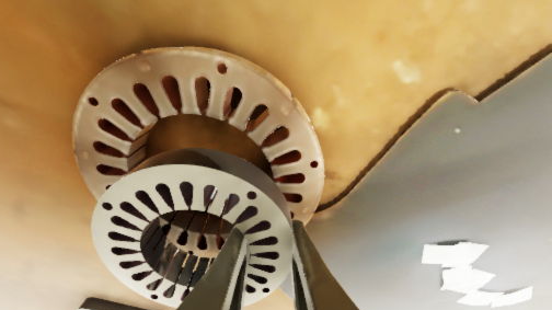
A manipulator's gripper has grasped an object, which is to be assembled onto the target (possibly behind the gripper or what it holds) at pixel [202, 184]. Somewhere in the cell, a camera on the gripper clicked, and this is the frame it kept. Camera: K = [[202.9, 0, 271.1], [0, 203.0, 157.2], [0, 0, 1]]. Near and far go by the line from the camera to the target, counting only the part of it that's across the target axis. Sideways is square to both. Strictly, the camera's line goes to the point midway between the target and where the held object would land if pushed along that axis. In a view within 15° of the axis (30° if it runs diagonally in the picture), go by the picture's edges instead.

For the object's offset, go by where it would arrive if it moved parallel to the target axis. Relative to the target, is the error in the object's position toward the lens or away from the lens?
Away from the lens
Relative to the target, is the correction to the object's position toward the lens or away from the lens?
Toward the lens
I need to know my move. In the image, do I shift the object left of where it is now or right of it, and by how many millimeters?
Left of it, 11.2 mm
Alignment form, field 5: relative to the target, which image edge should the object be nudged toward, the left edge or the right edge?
Left edge
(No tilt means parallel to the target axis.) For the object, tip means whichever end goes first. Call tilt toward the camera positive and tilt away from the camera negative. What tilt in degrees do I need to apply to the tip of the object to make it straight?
+5°
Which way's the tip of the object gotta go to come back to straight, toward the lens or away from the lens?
Toward
